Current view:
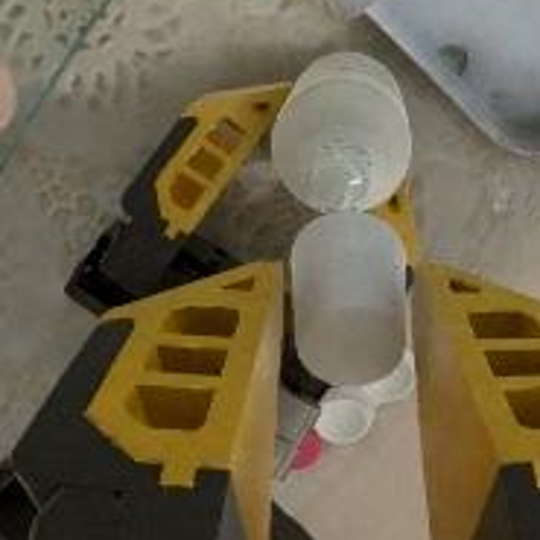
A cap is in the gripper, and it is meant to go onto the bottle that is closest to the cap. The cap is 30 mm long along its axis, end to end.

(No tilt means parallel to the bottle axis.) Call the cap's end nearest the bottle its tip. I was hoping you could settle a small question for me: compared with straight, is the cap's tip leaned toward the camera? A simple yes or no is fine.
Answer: Yes

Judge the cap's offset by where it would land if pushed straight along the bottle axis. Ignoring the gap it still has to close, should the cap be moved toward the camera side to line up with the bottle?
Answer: Yes

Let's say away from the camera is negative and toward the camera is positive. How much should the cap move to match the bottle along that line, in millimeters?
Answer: +4.5 mm

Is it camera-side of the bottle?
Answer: No.

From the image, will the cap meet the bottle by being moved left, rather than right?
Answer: Yes
